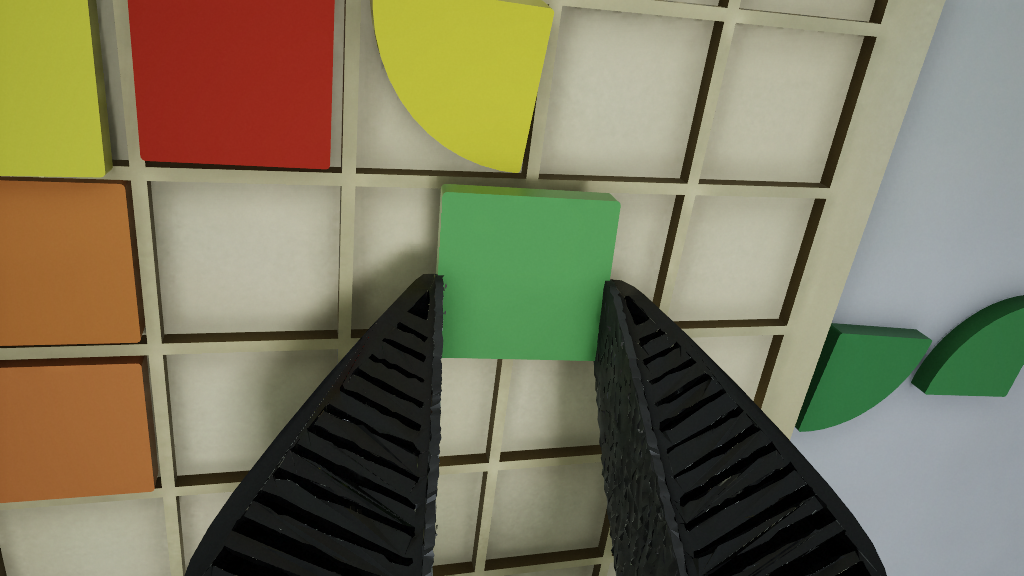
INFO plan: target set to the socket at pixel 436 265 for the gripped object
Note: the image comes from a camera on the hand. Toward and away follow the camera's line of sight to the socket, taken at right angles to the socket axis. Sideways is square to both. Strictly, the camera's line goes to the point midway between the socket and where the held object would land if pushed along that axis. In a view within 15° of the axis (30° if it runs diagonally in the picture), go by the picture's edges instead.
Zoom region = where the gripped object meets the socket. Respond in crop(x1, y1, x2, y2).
crop(310, 50, 770, 510)
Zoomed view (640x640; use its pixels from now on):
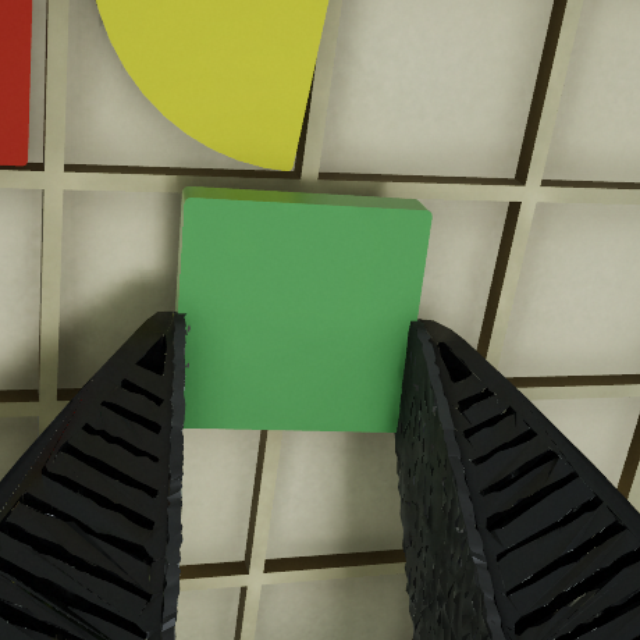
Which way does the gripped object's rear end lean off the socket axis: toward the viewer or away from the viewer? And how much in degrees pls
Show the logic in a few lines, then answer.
Leading end at (292, 306)
10 mm back along its center line: (306, 340)
If it were straight, that would be at (317, 346)
The difference has a component of 10.7 px toward the viewer
At about 8.12 px/mm, that's 10.7 / 8.12 = 1.3 mm
Its rear end leans asin(1.3 / 10) = 7° that way, so its leading end points away from the viewer
Answer: toward, 7°
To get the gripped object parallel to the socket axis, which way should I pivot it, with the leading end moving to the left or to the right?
left
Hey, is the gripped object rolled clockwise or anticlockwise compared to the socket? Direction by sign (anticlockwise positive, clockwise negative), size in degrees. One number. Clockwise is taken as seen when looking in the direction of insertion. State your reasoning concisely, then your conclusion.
Across its leading end, its midline runs from (175, 302) to (405, 311)
Matched to the socket, that would run from (175, 300) to (405, 312)
So it's rolled about 1° anticlockwise
Answer: 1
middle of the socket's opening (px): (175, 299)
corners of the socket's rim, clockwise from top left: (62, 187), (299, 195), (273, 396), (55, 401)
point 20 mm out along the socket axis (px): (207, 377)
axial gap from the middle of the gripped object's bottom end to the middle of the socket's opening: 13.3 mm
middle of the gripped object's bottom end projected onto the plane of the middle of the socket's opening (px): (264, 261)
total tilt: 9°
